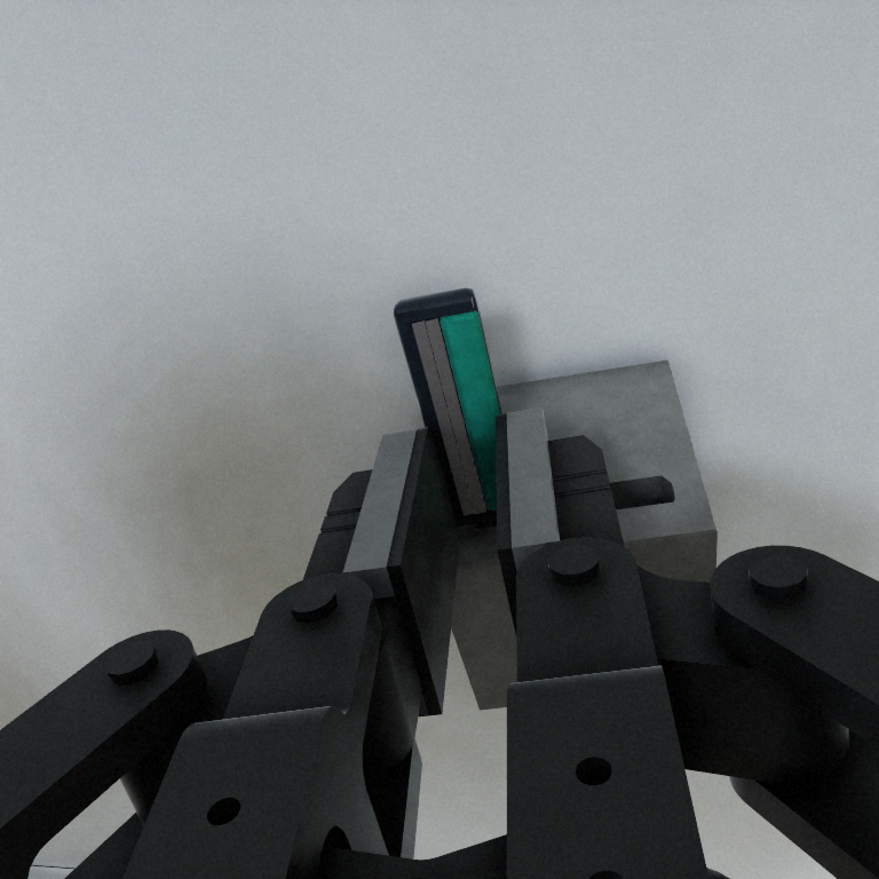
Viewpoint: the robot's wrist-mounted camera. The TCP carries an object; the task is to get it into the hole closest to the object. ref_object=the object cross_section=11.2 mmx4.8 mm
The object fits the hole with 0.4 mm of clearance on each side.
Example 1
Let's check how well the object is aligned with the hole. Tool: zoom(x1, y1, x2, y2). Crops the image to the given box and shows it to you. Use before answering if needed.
zoom(360, 260, 680, 580)
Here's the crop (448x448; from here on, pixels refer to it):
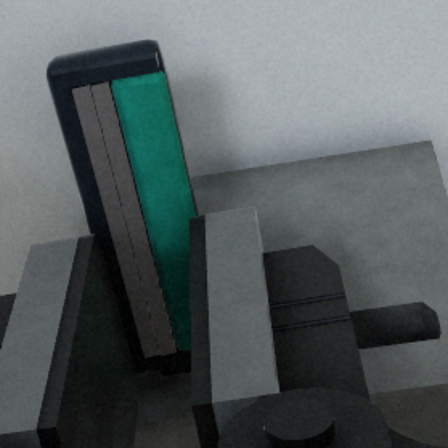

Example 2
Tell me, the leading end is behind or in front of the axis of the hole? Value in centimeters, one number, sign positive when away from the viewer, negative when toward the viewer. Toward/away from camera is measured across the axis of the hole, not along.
-0.34

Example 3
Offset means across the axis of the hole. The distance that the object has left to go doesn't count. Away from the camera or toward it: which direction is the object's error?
Toward the camera.

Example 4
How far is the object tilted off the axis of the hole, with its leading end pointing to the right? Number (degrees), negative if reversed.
0

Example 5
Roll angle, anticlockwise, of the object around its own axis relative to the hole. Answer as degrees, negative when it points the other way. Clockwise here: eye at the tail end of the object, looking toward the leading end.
-2

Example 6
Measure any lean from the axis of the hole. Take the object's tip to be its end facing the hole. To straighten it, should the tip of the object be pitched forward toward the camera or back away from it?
The tip should be pitched back away from the camera.

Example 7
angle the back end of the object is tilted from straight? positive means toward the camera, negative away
-10°

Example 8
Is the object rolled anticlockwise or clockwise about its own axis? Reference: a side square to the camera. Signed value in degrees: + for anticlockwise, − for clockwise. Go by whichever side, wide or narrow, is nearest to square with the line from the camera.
-10

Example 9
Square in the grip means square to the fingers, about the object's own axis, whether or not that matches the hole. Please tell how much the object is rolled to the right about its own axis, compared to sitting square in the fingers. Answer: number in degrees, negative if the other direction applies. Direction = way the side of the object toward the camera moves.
-1

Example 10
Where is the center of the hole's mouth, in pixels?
[193, 352]

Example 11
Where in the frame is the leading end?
[178, 355]

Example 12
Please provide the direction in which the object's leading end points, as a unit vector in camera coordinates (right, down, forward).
[0.22, 0.79, 0.58]

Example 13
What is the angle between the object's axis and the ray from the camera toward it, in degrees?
49 deg

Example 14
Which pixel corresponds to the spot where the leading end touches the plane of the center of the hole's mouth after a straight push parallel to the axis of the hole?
[183, 378]
